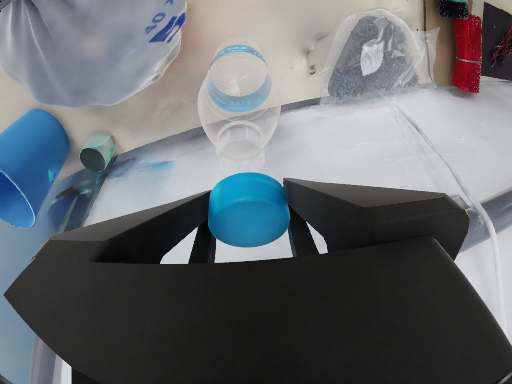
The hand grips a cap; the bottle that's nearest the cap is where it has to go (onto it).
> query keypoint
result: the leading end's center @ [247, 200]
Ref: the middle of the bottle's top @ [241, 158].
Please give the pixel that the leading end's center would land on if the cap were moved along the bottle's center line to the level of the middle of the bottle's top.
[245, 153]
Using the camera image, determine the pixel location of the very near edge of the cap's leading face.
[246, 171]
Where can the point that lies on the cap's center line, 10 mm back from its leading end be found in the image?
[249, 219]
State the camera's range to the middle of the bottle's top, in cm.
12.9 cm
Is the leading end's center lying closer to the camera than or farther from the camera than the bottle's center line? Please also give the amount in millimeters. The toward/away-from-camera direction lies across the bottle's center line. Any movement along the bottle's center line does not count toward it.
2.9 mm closer
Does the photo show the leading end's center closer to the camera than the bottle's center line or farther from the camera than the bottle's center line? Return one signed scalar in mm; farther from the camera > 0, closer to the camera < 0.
-2.9
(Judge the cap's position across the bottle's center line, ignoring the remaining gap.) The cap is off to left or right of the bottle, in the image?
Right
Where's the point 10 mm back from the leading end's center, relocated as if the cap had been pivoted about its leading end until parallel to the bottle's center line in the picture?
[249, 219]
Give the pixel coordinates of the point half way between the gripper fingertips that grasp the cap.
[248, 197]
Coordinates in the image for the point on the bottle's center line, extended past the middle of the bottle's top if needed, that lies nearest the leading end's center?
[243, 205]
